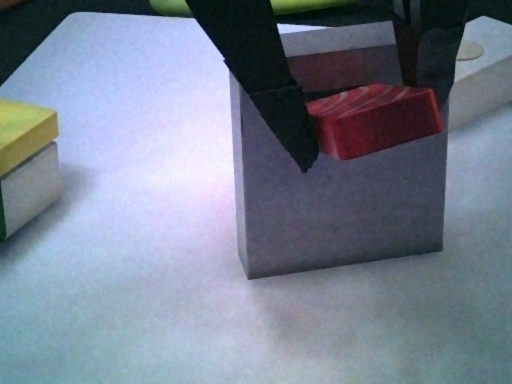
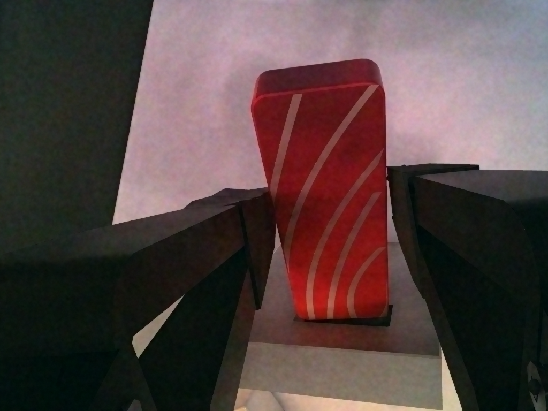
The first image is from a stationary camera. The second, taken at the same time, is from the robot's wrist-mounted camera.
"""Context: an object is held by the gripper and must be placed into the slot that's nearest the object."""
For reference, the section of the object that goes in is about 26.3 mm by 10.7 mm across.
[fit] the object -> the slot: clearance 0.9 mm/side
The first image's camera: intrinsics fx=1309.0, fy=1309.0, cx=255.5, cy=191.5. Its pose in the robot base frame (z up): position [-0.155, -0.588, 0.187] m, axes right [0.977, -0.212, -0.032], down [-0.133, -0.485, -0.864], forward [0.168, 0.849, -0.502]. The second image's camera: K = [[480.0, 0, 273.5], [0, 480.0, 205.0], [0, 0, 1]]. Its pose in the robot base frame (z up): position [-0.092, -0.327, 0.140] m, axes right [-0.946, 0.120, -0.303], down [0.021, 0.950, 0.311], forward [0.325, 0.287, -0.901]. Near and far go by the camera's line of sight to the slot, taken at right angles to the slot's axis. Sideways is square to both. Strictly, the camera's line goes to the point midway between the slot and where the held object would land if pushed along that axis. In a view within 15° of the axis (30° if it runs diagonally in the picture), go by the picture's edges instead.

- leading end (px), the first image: [334, 113]
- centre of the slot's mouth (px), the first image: [332, 108]
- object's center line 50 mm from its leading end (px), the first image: [368, 120]
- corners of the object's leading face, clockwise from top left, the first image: [289, 107], [370, 83], [380, 118], [299, 142]
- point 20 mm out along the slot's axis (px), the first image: [350, 138]
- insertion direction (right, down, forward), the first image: [-0.21, -0.48, 0.85]
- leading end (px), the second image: [342, 304]
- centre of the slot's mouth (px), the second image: [343, 312]
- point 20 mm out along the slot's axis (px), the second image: [337, 251]
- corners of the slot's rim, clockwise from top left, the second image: [303, 300], [393, 304], [389, 326], [292, 321]
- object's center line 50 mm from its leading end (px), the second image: [327, 174]
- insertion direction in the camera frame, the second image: [0.12, 0.95, 0.29]
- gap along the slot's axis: 2.4 mm
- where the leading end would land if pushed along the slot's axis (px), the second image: [343, 311]
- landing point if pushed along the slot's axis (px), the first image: [332, 109]
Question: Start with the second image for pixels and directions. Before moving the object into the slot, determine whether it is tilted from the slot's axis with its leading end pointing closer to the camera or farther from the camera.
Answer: farther
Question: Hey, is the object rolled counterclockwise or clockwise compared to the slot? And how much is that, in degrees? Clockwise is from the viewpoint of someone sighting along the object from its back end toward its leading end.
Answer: counterclockwise, 10 deg
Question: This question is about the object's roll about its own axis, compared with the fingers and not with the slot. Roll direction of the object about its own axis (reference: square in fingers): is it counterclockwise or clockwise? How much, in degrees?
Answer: clockwise, 1 deg
